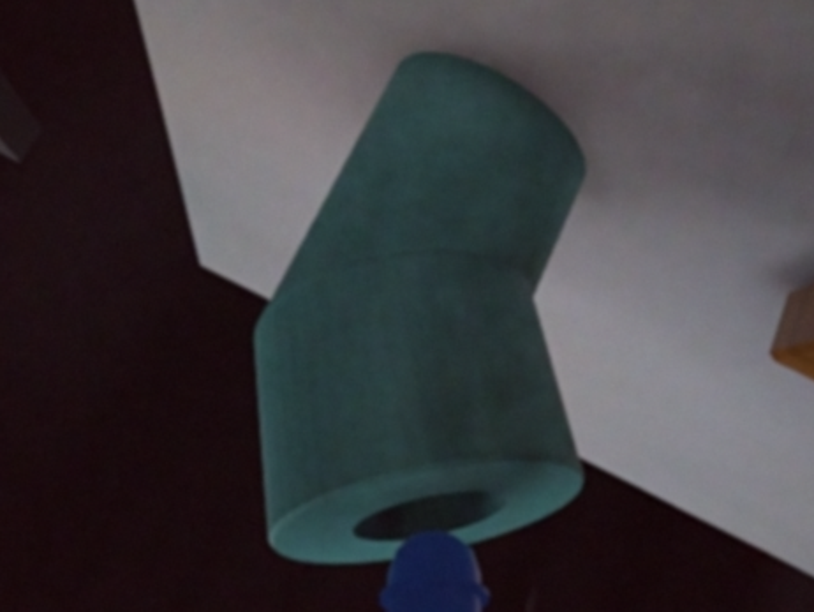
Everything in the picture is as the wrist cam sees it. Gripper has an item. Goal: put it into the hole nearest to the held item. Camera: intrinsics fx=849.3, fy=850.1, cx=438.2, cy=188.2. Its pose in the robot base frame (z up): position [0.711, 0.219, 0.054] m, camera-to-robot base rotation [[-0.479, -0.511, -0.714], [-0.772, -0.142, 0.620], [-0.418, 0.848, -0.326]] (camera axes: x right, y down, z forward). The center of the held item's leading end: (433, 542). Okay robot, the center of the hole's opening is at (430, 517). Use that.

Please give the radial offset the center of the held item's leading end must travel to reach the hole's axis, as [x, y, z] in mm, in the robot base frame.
[-0.2, -0.1, -0.1]

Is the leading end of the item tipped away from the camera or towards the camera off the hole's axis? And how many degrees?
10.1° away

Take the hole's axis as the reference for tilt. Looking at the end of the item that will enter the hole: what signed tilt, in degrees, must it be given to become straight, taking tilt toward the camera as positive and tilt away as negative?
10.1°

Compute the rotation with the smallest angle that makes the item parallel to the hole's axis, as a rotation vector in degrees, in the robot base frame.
[4, -11, -8]

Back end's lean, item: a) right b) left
b

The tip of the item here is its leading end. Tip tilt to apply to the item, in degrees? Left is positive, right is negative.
+9.0°

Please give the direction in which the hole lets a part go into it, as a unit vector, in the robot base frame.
[0.10, 0.61, -0.79]

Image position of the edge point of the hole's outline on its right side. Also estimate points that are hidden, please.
(507, 501)

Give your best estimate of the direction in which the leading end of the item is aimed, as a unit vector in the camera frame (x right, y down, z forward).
[-0.02, -0.71, 0.70]

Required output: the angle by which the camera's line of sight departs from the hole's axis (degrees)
76.4

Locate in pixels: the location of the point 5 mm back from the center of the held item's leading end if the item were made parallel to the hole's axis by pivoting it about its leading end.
(441, 585)

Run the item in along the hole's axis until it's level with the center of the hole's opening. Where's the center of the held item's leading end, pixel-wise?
(429, 517)
